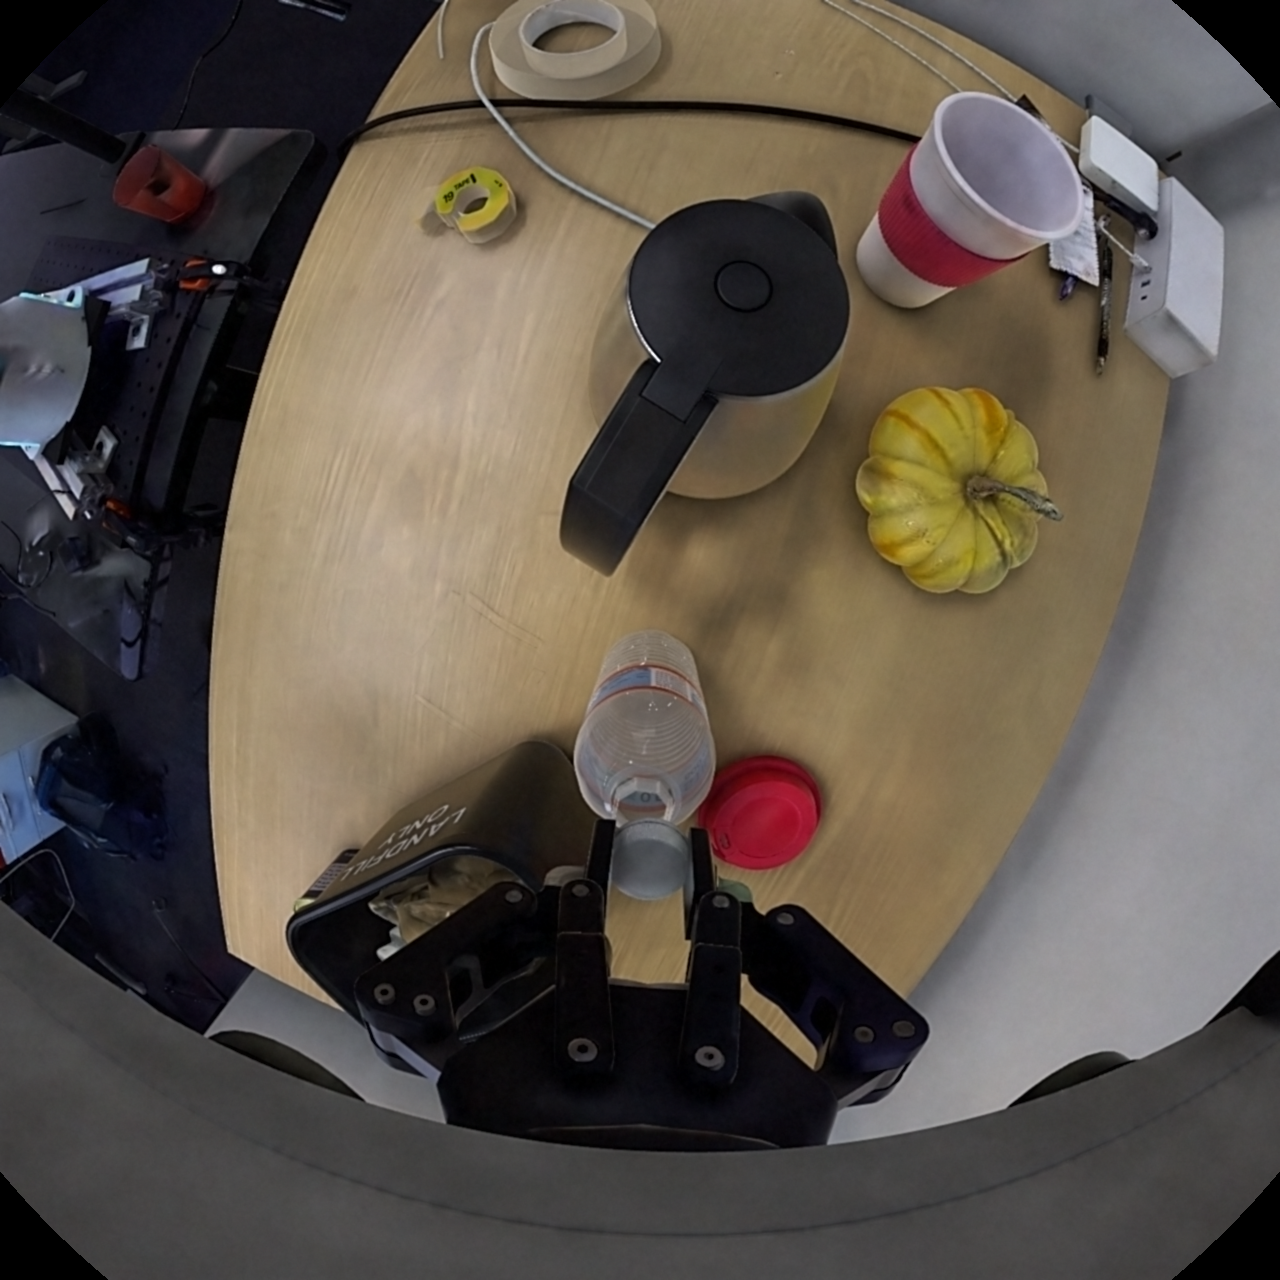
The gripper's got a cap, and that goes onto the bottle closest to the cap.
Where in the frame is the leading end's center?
(649, 850)
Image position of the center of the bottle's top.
(641, 814)
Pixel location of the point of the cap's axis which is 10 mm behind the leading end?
(648, 867)
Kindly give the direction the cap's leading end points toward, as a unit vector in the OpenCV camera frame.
[0.04, -0.25, 0.97]
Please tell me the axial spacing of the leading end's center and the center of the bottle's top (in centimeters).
1.64 cm
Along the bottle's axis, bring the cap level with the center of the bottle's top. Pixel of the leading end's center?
(650, 826)
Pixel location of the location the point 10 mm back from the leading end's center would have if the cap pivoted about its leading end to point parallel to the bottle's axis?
(649, 866)
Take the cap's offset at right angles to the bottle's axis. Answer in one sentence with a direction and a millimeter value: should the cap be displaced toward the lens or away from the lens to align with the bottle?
It should be displaced 5.6 mm toward the lens.
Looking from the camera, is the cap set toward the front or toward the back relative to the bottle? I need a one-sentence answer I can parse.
It is set toward the back.
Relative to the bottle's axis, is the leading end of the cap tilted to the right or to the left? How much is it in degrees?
right, 1°
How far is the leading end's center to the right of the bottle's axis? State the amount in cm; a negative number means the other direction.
0.33
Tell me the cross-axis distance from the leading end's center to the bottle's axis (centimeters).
0.65 cm
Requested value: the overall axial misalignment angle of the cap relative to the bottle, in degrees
1°
